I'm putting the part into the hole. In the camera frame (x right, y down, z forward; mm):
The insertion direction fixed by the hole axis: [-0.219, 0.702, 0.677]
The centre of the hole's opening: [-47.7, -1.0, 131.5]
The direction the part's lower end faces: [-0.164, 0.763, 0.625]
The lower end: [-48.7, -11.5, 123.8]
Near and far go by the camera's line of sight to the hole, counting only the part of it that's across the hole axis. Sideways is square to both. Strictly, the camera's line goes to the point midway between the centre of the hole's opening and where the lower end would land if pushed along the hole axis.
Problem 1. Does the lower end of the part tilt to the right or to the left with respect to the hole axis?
right

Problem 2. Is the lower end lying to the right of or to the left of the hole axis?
left

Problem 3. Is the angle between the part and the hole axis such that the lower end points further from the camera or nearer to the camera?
nearer

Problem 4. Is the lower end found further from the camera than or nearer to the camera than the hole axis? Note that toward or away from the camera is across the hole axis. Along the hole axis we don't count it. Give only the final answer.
further
